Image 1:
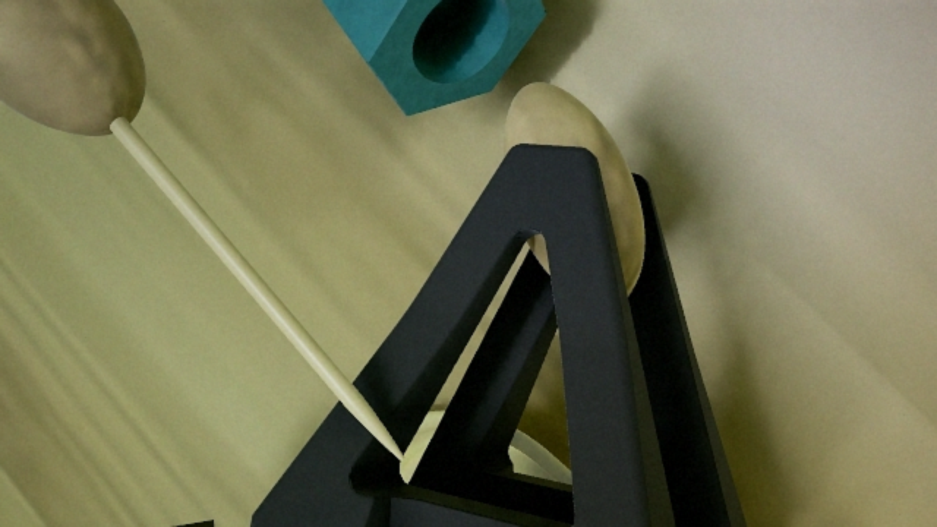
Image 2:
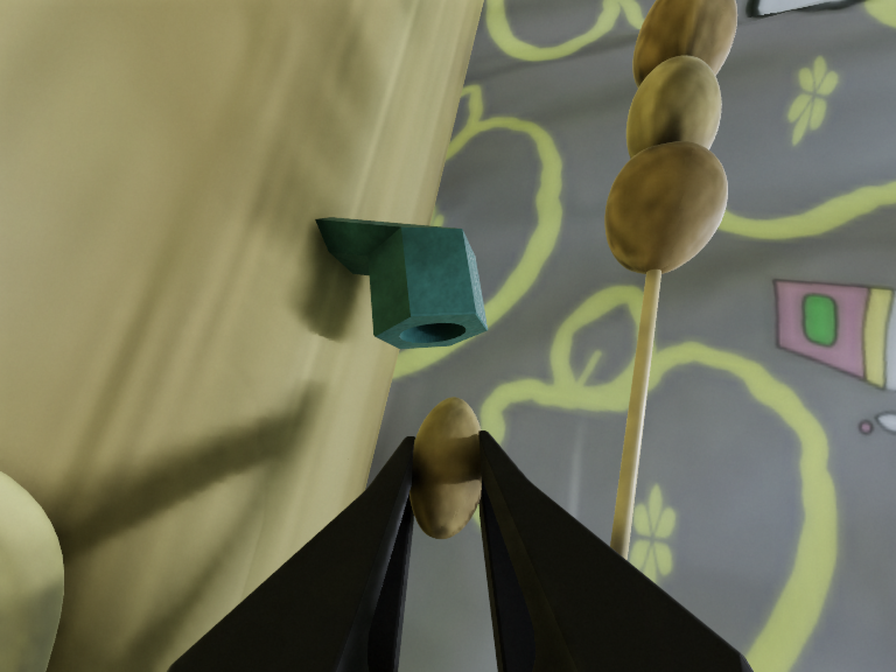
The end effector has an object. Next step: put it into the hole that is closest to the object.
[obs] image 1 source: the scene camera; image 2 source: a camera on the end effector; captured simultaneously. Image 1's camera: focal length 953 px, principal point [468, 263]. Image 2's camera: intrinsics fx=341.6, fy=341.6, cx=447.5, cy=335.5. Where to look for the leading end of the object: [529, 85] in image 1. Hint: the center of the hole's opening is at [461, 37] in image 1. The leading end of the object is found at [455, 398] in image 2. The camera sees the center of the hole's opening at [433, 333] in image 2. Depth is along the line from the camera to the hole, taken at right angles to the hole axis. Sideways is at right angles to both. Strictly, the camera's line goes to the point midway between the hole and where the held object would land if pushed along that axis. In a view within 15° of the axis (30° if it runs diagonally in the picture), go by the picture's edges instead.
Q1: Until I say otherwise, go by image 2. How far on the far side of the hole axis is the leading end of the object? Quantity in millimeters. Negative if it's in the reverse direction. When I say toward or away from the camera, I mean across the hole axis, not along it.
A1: 4.9
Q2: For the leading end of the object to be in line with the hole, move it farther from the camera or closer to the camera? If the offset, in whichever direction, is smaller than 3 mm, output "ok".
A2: Closer
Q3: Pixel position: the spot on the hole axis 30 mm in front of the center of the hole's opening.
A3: [444, 420]
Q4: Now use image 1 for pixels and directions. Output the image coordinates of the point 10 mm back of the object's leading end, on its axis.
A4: [549, 136]
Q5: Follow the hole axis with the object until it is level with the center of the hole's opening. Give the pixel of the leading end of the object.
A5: [466, 8]
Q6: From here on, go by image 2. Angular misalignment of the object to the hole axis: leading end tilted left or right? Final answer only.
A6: Right
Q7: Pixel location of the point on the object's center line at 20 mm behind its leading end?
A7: [449, 456]
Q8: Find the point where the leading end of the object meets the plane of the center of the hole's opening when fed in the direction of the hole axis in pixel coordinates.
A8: [447, 336]
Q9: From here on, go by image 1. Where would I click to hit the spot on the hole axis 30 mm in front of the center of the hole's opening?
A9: [542, 139]
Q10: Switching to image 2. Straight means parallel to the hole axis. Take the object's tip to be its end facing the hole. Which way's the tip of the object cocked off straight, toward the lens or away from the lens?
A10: Away
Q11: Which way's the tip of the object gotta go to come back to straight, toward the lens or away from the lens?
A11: Toward
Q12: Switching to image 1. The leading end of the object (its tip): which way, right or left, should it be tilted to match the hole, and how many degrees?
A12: Left, 18°
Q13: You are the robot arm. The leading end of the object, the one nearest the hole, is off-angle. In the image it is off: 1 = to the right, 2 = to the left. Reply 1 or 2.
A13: 1
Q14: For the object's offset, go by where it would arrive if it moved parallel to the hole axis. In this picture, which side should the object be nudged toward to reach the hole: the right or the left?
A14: It should be nudged toward the left.
